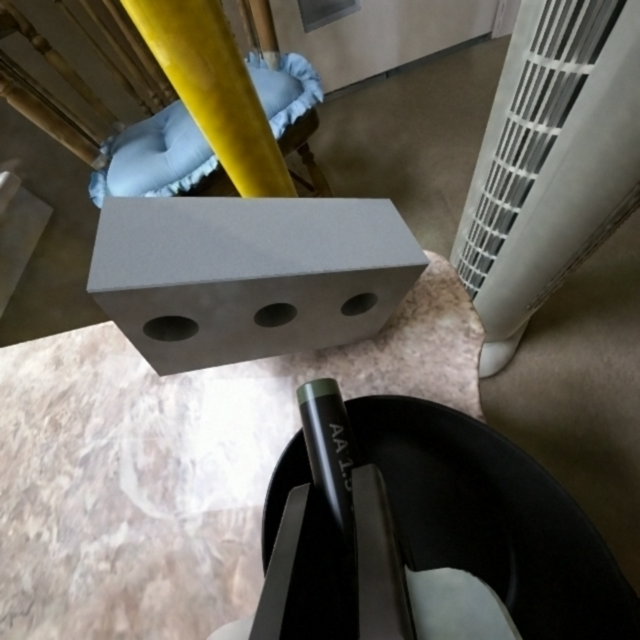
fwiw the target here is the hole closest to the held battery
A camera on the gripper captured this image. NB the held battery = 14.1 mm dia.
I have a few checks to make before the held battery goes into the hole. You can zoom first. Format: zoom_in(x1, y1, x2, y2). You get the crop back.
zoom_in(100, 230, 450, 580)
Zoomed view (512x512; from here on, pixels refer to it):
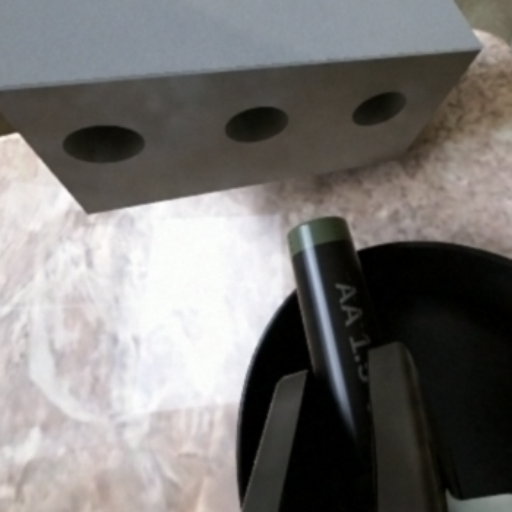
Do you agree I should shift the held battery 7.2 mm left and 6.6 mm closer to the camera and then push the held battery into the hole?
Yes. It's already straight, so go ahead.
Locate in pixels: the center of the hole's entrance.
[257, 125]
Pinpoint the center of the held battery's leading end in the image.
[315, 223]
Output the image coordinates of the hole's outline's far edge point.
[262, 140]
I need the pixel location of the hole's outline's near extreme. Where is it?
[251, 108]
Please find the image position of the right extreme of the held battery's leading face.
[344, 215]
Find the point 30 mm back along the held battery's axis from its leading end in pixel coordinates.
[353, 375]
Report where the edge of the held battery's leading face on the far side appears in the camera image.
[316, 232]
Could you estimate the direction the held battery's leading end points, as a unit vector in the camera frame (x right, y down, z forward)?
[-0.25, -0.83, 0.50]
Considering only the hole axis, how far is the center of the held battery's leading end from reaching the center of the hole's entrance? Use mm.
24.8 mm
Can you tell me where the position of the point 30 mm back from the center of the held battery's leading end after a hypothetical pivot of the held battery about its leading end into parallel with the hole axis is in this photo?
[357, 374]
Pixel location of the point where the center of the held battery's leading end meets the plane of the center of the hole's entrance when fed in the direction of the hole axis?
[289, 131]
